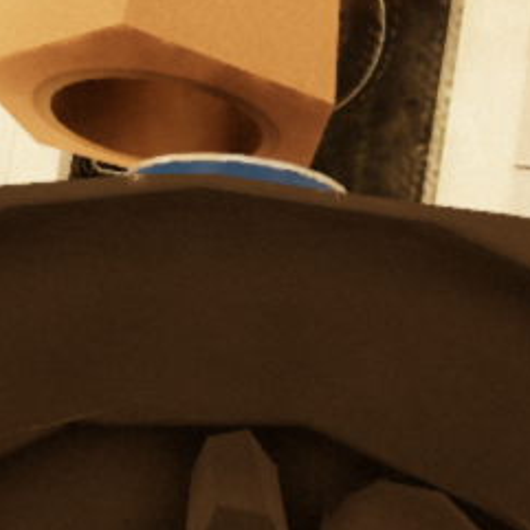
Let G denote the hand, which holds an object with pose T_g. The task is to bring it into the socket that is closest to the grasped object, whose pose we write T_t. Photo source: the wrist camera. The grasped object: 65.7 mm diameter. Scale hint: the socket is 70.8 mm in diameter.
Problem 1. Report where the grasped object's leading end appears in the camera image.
(234, 192)
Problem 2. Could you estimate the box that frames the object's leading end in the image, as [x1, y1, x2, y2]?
[125, 151, 348, 221]
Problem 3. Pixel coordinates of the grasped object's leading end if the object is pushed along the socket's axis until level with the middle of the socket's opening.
(242, 127)
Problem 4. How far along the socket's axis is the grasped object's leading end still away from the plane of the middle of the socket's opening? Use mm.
21 mm
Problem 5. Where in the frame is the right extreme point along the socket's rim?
(261, 144)
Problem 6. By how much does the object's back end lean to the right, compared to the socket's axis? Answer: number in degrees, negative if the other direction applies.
1
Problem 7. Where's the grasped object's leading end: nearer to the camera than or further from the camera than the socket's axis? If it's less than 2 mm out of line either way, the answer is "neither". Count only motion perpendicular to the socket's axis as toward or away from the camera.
Nearer
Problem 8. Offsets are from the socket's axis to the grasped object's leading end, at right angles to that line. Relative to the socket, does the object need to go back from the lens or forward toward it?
Back from the lens, 13 mm.
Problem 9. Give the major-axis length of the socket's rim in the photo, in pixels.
216
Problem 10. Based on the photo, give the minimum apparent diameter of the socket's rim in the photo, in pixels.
79
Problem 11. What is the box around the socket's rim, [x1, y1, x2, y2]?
[50, 77, 263, 164]
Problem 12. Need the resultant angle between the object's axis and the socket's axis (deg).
2
